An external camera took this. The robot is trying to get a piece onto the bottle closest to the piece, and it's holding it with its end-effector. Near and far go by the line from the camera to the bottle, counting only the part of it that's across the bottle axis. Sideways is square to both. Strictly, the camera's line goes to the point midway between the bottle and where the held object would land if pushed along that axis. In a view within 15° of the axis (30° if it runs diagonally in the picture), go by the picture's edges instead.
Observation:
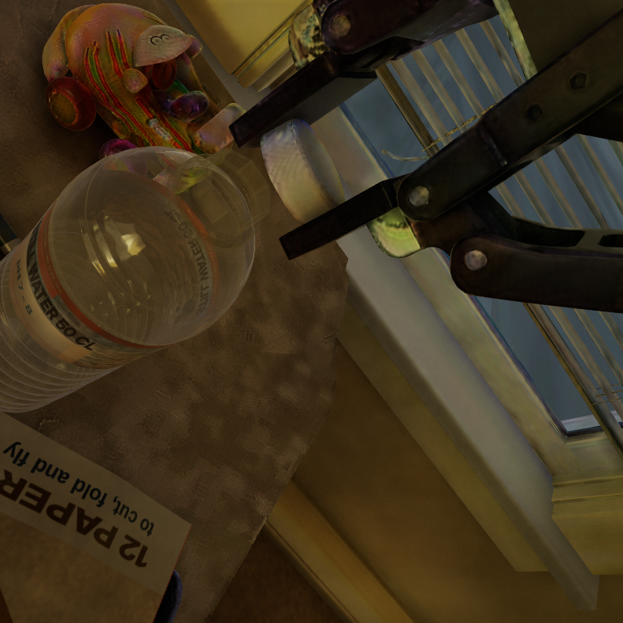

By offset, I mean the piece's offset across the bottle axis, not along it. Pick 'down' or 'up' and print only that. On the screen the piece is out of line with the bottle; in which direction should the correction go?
up

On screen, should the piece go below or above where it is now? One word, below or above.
above

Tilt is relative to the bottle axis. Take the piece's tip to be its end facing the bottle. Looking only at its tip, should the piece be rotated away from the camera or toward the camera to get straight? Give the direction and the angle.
Away from the camera, 20°

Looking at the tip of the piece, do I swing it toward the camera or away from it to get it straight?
Away

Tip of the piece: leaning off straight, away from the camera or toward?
Toward

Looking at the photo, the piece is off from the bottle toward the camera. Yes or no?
No

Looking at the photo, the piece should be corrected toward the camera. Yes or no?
Yes
